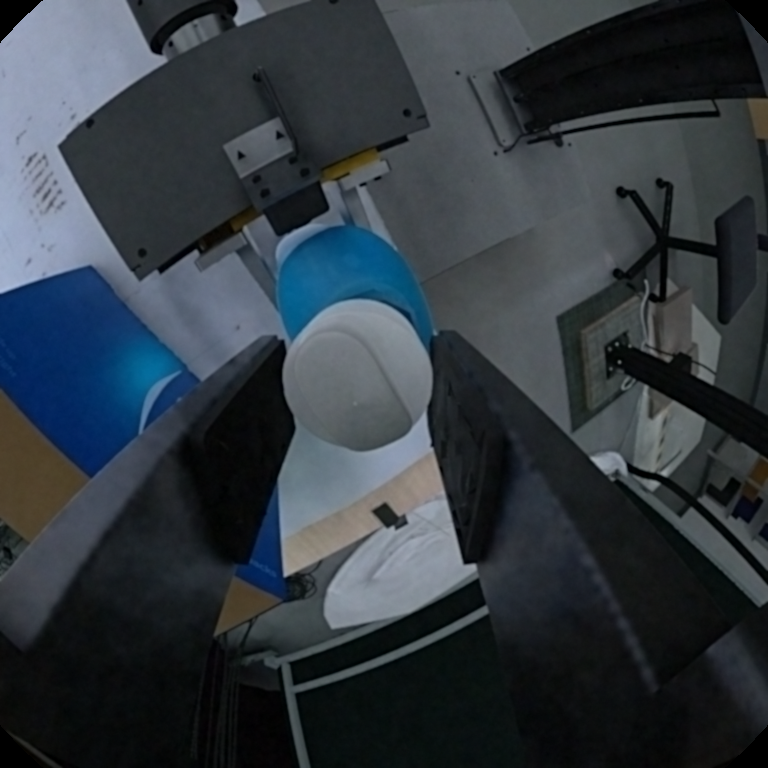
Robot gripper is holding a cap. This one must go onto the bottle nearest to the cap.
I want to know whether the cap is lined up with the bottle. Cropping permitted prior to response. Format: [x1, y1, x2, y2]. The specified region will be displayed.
[230, 260, 490, 520]
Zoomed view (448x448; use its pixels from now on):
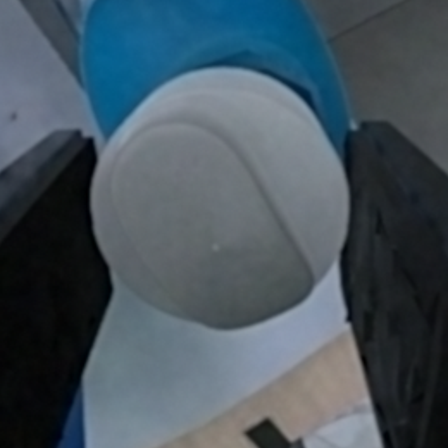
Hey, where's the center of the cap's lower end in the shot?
[223, 174]
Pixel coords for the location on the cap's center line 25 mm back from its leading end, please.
[214, 249]
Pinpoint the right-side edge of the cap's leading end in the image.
[330, 173]
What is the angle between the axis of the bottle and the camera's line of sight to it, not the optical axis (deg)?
23°
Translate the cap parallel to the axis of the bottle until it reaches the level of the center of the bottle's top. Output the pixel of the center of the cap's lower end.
[206, 147]
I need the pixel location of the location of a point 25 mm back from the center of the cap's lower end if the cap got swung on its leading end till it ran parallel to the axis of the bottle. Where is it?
[273, 250]
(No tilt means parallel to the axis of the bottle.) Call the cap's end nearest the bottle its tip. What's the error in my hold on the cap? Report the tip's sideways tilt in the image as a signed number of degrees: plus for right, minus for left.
15°
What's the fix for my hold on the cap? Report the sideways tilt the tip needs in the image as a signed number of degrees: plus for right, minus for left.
-15°
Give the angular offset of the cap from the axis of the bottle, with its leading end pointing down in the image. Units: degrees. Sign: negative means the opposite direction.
1
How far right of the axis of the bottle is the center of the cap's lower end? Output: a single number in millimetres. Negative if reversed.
-9.1
